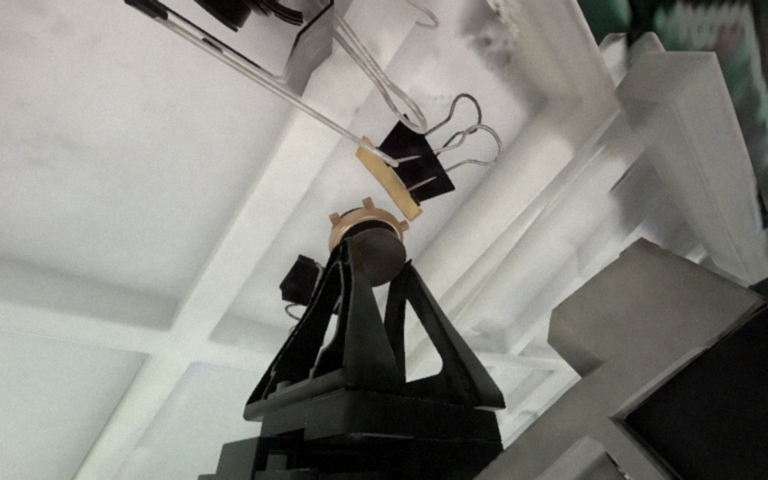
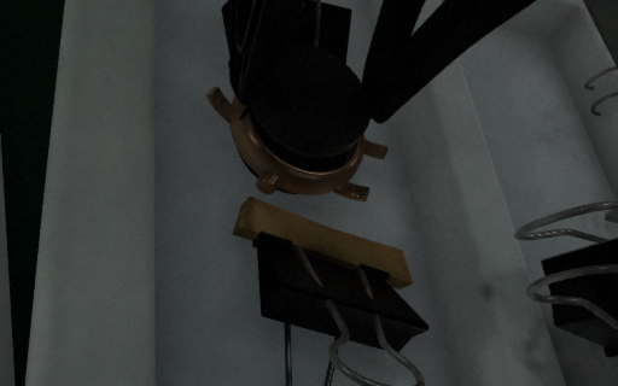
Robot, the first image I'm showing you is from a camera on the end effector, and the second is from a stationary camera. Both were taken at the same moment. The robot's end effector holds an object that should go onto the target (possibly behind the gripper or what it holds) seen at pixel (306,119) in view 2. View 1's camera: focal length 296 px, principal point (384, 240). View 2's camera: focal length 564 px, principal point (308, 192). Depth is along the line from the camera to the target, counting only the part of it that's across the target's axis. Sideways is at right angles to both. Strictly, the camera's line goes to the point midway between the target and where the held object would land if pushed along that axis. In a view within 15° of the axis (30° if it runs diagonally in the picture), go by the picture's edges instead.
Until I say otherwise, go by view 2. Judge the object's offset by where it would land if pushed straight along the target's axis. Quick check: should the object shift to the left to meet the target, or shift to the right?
It should shift to the right.

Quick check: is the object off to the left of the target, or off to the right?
It's off to the left.

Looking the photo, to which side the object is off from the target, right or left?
Left
